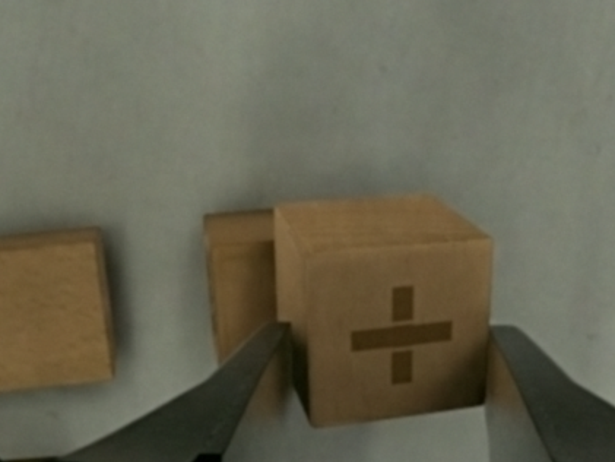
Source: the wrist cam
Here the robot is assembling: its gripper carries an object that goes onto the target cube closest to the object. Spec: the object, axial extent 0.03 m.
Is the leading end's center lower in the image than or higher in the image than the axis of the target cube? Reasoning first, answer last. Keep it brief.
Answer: Leading end at [354, 274], target cube at [295, 316]
Gap along the axis ≈ 3.1 mm
Pushed straight on, it lands at [351, 270]
Its miss has a component of 41.4 px toward the top of the picture
Scale that way ≈ 5.04 px/mm
Offset = 41.4 / 5.04 = 8.2 mm
Final answer: Higher

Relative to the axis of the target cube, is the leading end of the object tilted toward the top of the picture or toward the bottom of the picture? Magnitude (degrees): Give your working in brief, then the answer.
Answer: Leading end at [354, 274]
30 mm back along its center line: [402, 335]
If it were straight, that would be at [396, 327]
The difference has a component of 9.2 px toward the bottom of the picture
At about 6.07 px/mm, that's 9.2 / 6.07 = 1.5 mm
Its tail end leans asin(1.5 / 30) = 3° that way, so its leading end points toward the top of the picture
Final answer: 3° up

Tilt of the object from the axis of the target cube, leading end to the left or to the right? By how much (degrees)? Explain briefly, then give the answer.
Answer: Leading end at [354, 274]
30 mm back along its center line: [402, 335]
If it were straight, that would be at [396, 327]
The difference has a component of 6.0 px to the right
At about 6.26 px/mm, that's 6.0 / 6.26 = 1.0 mm
Its tail end leans asin(1.0 / 30) = 2° that way, so its leading end points to the left
Final answer: 2° left
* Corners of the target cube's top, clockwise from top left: [208, 245], [370, 231], [375, 380], [222, 397]
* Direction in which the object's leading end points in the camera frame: [-0.29, -0.29, 0.91]
